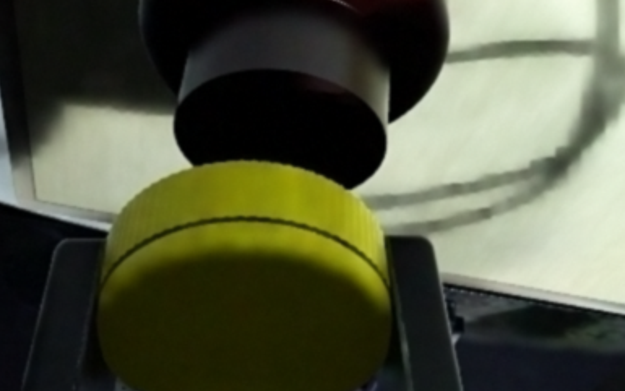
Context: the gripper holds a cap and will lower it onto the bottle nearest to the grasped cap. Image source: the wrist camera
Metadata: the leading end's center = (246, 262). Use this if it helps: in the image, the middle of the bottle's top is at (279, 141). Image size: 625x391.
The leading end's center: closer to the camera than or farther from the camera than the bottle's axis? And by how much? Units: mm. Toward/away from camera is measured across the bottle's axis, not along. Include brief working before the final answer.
Leading end at (246, 262), bottle at (279, 141)
Gap along the axis ≈ 17.7 mm
Pushed straight on, it lands at (260, 162)
Its miss has a component of 23.6 px farther from the camera
Scale that way ≈ 3.88 px/mm
Offset = 23.6 / 3.88 = 6.1 mm
Final answer: farther, 6.1 mm
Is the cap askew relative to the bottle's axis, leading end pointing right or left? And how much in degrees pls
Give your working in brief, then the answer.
Leading end at (246, 262)
10 mm back along its center line: (245, 318)
If it were straight, that would be at (237, 326)
The difference has a component of 7.1 px right
At about 7.37 px/mm, that's 7.1 / 7.37 = 1.0 mm
Its back end leans asin(1.0 / 10) = 6° that way, so its leading end points left
Final answer: left, 6°
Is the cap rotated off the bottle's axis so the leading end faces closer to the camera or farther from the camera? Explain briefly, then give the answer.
If it were straight, the cap would be seen about 61° from end-on
It's seen about 49° from end-on
Its back end leans 61 - 49 = 12° closer to the camera, so its leading end points farther from the camera
Final answer: farther
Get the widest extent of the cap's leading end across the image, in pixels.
281 px
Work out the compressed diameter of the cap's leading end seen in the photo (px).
184 px
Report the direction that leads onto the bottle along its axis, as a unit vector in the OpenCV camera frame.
[0.10, -0.81, 0.57]
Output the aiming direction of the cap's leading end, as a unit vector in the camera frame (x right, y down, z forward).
[-0.02, -0.69, 0.73]
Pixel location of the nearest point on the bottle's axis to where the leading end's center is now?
(266, 243)
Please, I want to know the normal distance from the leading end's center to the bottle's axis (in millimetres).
6.5 mm
